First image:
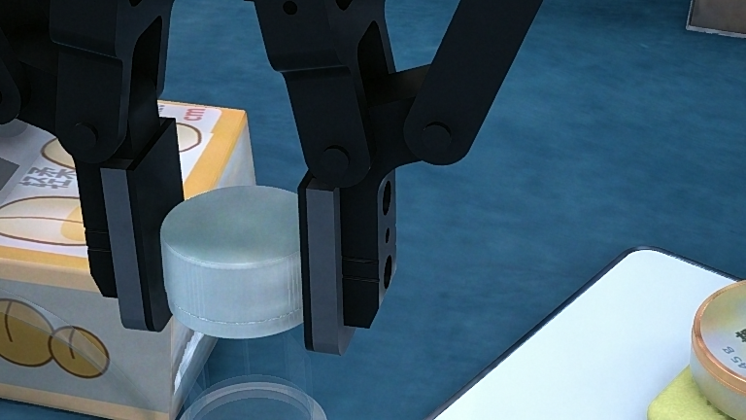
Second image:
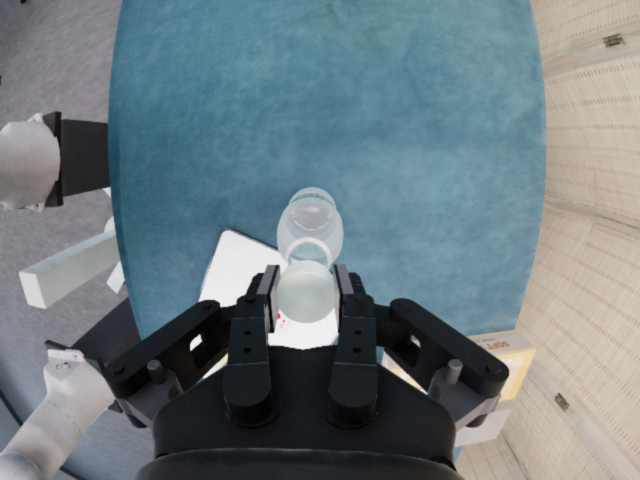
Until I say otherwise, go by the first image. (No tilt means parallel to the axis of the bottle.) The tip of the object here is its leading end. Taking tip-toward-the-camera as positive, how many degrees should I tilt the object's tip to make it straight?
-3 degrees

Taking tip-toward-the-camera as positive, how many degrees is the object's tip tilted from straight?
3 degrees

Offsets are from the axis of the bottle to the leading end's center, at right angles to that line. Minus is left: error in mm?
1.4 mm

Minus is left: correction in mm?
-1.4 mm

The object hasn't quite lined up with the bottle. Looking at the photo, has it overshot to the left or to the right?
It has overshot to the right.

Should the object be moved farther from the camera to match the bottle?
No

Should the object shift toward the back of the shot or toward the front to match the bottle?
Toward the front

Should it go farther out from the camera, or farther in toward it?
Farther in toward the camera, 3.4 mm.
